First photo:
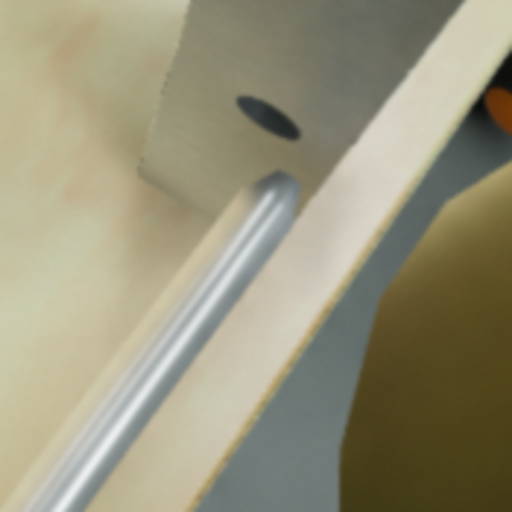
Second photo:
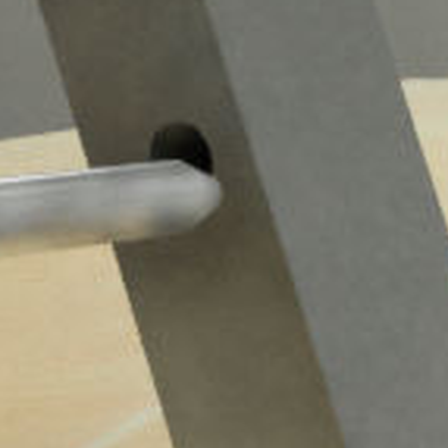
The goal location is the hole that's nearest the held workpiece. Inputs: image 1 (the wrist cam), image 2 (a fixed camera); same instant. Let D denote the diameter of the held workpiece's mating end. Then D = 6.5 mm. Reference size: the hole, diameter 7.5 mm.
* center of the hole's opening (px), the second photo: (180, 161)
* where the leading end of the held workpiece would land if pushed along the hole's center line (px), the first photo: (304, 154)
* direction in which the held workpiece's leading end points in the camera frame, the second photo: [0.68, -0.03, 0.73]
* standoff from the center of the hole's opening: 3.3 mm
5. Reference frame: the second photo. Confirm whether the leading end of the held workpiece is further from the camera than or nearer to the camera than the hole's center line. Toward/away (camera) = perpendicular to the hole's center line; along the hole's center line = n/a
nearer
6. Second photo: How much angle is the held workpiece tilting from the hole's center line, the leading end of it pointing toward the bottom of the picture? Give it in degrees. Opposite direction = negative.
4.3
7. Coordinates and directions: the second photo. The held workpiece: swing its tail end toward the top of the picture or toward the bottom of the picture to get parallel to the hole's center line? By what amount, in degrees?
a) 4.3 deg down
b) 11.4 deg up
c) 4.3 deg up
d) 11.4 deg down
a
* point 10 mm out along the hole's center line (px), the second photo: (106, 176)
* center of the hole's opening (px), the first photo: (268, 117)
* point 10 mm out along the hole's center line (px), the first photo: (217, 198)
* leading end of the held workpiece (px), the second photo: (209, 192)
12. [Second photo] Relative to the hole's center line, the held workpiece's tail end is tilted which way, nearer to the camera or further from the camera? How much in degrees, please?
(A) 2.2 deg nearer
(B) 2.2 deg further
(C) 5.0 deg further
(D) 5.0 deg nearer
C
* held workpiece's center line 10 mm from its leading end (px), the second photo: (125, 202)
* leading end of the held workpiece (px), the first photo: (287, 180)
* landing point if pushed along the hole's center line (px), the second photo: (232, 187)
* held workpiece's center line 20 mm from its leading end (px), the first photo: (174, 331)
